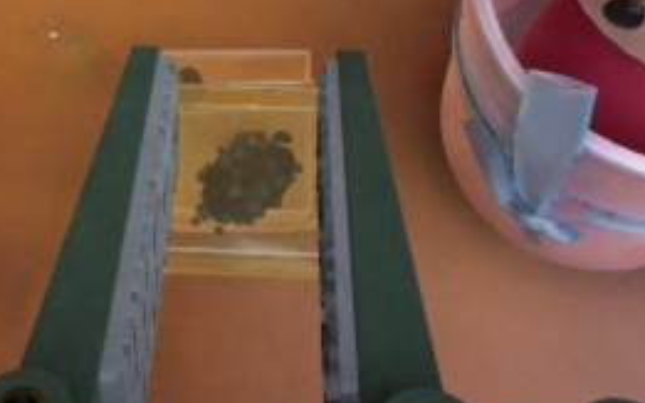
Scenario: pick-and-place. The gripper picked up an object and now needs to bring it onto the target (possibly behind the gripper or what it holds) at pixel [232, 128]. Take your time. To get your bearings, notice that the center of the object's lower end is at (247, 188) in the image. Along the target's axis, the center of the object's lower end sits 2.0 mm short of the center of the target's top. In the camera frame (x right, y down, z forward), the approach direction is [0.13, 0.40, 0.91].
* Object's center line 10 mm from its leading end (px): (246, 175)
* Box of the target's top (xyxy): [150, 48, 312, 214]
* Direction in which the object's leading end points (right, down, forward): [0.08, 0.42, 0.90]
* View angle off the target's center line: 16 deg
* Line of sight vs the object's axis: 14 deg
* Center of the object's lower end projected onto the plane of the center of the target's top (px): (248, 191)
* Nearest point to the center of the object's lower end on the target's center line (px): (232, 125)
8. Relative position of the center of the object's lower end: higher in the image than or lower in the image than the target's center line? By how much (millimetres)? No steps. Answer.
12.0 mm lower
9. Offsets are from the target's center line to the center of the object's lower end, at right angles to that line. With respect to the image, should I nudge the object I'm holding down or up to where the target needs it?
up
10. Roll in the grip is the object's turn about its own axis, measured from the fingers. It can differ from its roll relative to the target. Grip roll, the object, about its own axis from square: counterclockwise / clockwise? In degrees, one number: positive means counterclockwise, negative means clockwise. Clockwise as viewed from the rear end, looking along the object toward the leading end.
0
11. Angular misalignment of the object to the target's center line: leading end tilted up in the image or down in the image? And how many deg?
1 deg down
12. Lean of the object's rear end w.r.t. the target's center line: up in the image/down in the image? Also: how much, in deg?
1 deg up
